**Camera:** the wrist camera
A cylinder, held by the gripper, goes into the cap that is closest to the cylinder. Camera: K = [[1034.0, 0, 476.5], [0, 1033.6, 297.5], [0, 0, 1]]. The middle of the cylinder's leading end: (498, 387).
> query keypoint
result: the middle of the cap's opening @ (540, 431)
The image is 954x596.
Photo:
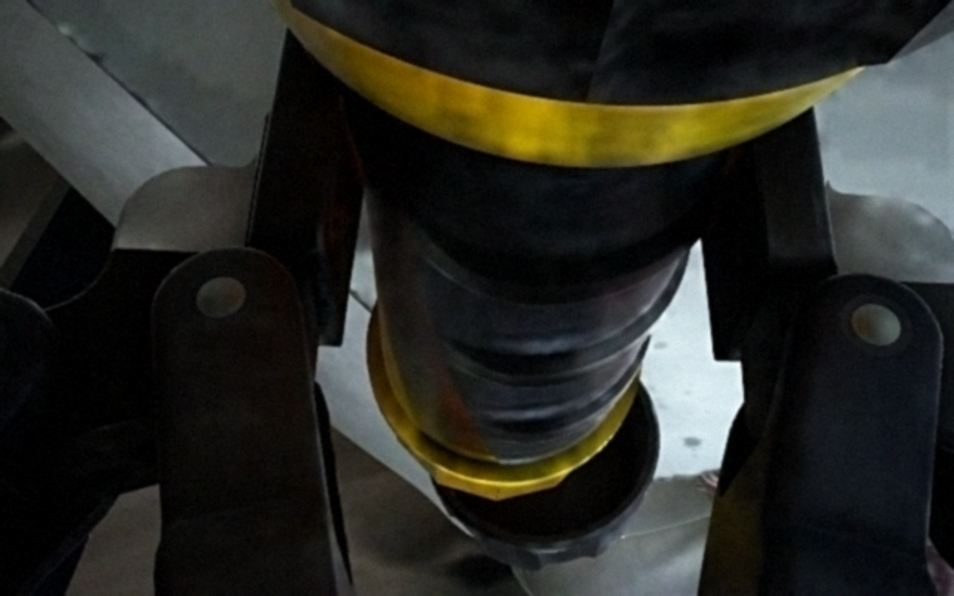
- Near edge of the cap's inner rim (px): (549, 536)
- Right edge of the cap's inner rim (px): (649, 424)
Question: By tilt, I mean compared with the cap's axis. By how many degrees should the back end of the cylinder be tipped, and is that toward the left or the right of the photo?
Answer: 5°, toward the left.
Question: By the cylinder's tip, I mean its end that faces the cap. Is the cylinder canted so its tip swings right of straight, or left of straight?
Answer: Left
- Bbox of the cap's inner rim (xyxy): [433, 339, 648, 534]
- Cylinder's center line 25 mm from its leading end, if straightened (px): (491, 325)
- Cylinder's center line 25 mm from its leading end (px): (504, 346)
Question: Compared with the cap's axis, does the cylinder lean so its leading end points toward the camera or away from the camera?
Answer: Away
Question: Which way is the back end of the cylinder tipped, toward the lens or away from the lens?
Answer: Toward the lens
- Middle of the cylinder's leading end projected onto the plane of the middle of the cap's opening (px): (502, 429)
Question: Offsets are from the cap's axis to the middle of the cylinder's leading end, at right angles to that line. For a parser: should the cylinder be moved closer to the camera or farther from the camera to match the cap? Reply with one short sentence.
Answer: It should be moved closer to the camera.
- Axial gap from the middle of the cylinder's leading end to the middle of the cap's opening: 20.3 mm
